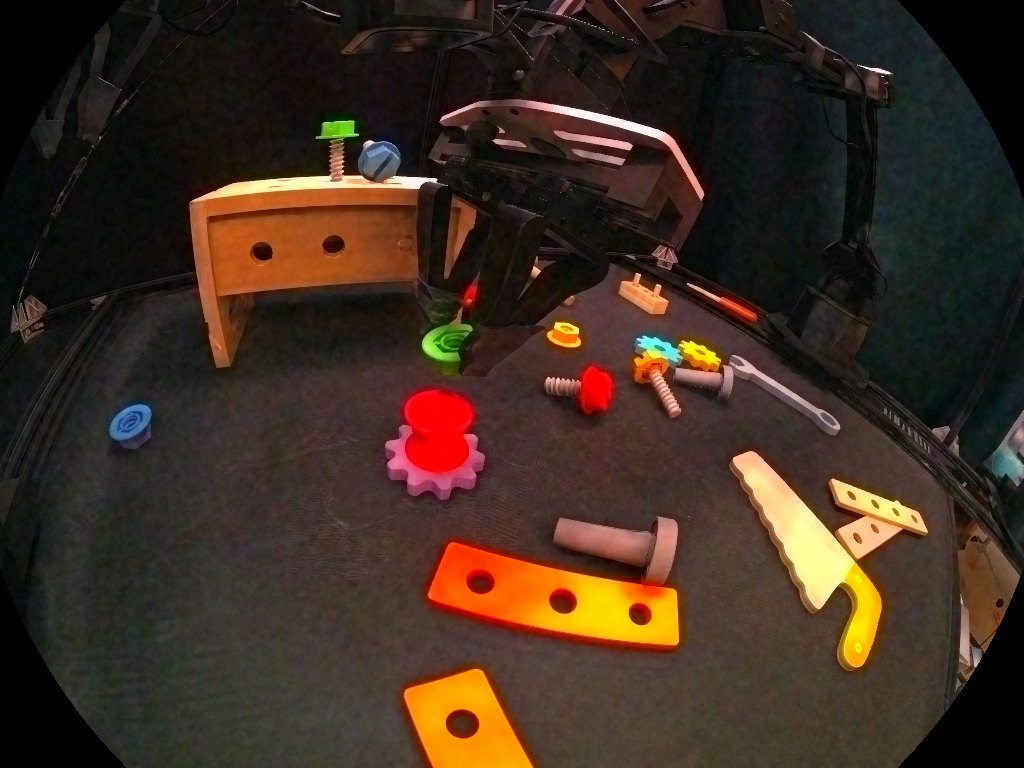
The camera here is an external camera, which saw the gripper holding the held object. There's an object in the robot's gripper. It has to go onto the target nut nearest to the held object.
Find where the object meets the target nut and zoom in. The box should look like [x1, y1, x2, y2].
[350, 330, 520, 500]
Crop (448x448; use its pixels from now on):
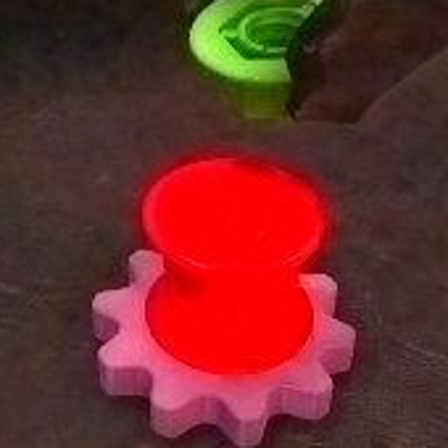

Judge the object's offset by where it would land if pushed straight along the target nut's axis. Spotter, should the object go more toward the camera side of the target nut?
Yes

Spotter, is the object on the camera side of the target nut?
No

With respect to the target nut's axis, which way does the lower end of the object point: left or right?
right

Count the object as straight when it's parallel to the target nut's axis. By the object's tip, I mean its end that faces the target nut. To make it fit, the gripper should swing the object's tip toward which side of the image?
Left

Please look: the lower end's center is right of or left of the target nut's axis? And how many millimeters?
right, 7 mm

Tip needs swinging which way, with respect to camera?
Toward the camera.

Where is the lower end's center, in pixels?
(281,81)

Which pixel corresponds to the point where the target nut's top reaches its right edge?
(326,219)

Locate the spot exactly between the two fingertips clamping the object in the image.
(246,75)

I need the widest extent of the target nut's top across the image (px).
184 px

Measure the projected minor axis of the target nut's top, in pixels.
115 px

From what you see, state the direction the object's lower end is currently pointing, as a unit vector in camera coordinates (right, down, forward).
[-0.05, 0.78, 0.63]

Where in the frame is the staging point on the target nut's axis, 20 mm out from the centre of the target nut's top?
(241,122)

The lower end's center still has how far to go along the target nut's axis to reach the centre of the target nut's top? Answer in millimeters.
17 mm

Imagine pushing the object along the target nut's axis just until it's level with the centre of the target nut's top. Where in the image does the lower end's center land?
(274,151)

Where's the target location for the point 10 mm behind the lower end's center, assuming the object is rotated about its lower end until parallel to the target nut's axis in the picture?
(287,37)
